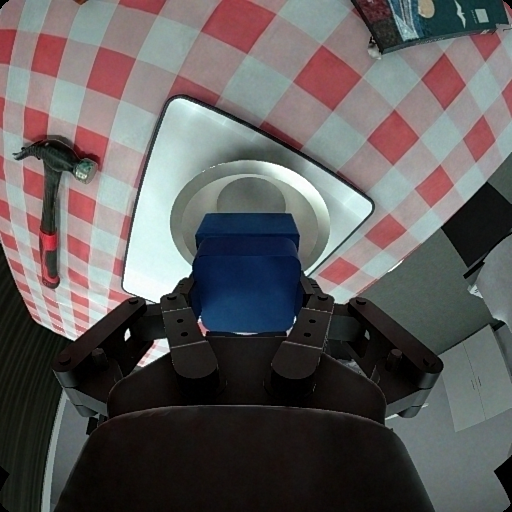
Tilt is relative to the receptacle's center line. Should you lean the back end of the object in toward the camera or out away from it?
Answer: away

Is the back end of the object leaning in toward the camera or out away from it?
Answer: toward

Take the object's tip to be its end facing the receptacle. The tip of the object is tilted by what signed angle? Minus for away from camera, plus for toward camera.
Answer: -14°
